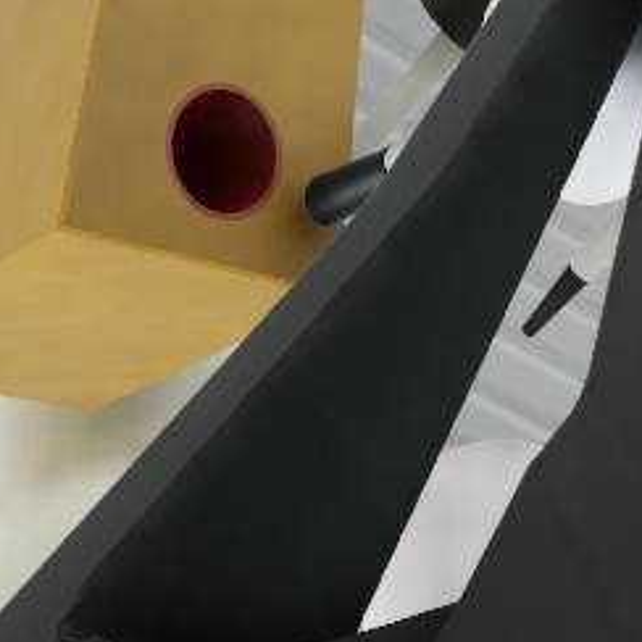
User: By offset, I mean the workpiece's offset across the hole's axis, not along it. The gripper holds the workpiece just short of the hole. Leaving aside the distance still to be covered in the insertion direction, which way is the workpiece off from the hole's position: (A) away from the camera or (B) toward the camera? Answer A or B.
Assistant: A
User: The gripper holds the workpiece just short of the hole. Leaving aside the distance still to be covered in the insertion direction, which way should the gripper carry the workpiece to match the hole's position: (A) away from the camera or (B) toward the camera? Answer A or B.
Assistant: B
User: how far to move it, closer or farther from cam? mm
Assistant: closer, 6.1 mm
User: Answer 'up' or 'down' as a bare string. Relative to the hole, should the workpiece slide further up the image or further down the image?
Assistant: up
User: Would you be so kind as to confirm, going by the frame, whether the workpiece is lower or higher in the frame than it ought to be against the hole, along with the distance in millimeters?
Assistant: Lower, 7.5 mm
